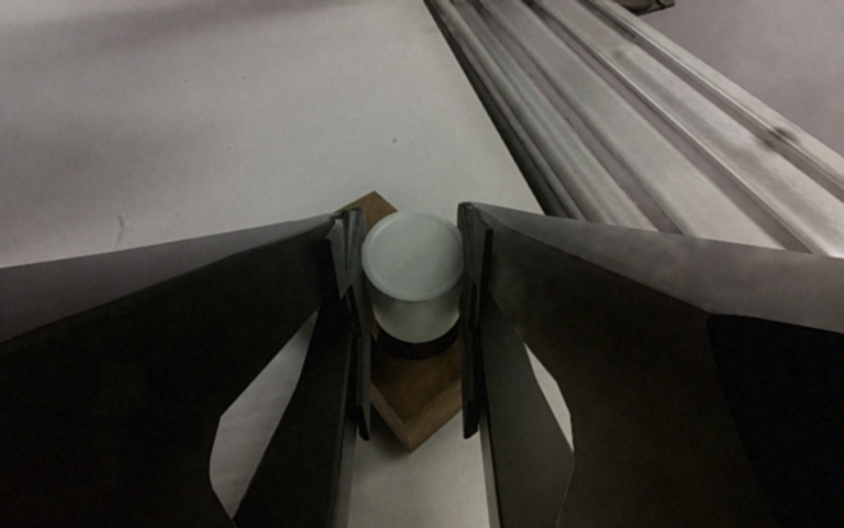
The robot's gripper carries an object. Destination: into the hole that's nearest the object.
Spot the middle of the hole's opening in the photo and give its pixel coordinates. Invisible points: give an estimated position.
(416, 317)
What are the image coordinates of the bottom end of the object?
(417, 299)
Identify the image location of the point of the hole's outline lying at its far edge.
(413, 280)
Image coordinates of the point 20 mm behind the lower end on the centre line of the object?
(414, 254)
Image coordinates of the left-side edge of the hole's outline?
(369, 320)
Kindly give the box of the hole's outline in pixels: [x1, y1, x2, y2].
[370, 280, 462, 360]
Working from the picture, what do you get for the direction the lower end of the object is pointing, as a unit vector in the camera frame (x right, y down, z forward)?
[0.01, 0.47, 0.88]
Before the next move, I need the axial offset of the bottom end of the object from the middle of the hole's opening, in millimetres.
6.9 mm
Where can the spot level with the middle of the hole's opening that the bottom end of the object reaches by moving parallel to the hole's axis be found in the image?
(418, 316)
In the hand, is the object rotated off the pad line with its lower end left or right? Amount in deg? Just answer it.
Right, 1°
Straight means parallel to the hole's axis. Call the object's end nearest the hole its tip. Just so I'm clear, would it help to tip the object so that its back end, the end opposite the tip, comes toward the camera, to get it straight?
No
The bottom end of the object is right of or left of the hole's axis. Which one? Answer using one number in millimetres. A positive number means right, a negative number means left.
+0.5
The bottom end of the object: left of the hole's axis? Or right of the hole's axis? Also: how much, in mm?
Right, 0.5 mm
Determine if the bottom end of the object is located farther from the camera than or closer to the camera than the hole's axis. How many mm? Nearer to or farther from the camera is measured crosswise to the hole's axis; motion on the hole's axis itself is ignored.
Farther, 0.2 mm
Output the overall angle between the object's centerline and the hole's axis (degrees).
11°
